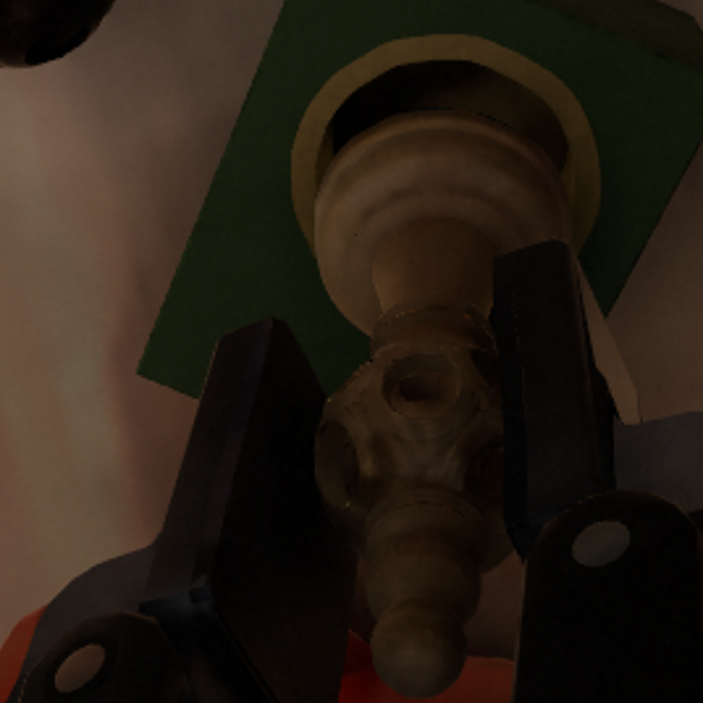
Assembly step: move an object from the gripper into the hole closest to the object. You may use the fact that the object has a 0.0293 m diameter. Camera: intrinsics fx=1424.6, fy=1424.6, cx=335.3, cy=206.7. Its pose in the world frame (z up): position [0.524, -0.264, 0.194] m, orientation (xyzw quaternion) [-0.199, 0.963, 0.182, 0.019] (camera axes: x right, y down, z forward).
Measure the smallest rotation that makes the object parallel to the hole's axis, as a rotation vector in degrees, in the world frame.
[9, 4, 0]
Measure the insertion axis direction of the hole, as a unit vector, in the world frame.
[0.00, 0.00, -1.00]
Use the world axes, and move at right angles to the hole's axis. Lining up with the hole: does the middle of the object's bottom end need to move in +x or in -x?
+x
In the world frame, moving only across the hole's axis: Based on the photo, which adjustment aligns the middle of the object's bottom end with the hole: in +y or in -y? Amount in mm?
-y, 2.7 mm
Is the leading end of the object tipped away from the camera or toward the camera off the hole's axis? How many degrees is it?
Toward, 9°
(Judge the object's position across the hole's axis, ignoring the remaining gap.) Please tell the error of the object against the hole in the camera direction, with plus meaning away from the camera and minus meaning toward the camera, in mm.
+2.9 mm
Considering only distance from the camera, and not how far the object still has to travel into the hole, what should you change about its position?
Move it closer to the camera
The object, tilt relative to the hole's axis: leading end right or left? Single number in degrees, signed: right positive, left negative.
-1
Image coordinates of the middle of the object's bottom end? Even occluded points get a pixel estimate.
(442, 217)
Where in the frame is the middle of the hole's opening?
(443, 183)
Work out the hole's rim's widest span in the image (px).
260 px
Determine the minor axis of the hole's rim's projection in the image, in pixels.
241 px
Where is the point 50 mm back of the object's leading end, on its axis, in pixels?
(420, 509)
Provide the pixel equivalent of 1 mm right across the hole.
8.6
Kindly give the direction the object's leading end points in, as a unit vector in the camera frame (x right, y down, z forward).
[0.10, -0.49, 0.86]
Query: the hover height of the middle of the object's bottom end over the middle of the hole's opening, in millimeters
3.4 mm
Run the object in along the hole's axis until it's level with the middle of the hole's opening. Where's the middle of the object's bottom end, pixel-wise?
(443, 207)
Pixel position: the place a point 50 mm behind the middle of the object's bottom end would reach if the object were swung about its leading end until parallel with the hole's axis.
(418, 428)
